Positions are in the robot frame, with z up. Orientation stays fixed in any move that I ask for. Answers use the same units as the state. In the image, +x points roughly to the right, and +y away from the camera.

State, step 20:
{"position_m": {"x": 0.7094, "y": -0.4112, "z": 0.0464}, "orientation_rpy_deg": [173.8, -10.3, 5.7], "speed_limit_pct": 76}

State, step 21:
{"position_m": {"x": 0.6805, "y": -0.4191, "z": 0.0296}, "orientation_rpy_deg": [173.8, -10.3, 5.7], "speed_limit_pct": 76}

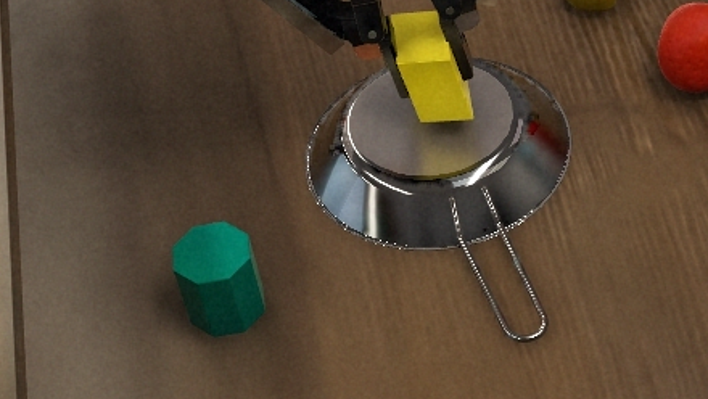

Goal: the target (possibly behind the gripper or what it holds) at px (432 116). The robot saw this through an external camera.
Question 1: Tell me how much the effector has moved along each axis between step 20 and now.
{"x": -0.0289, "y": -0.0079, "z": -0.0168}

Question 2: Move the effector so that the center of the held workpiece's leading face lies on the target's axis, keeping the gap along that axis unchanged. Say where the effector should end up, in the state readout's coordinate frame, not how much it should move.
{"x": 0.6738, "y": -0.4222, "z": 0.0296}
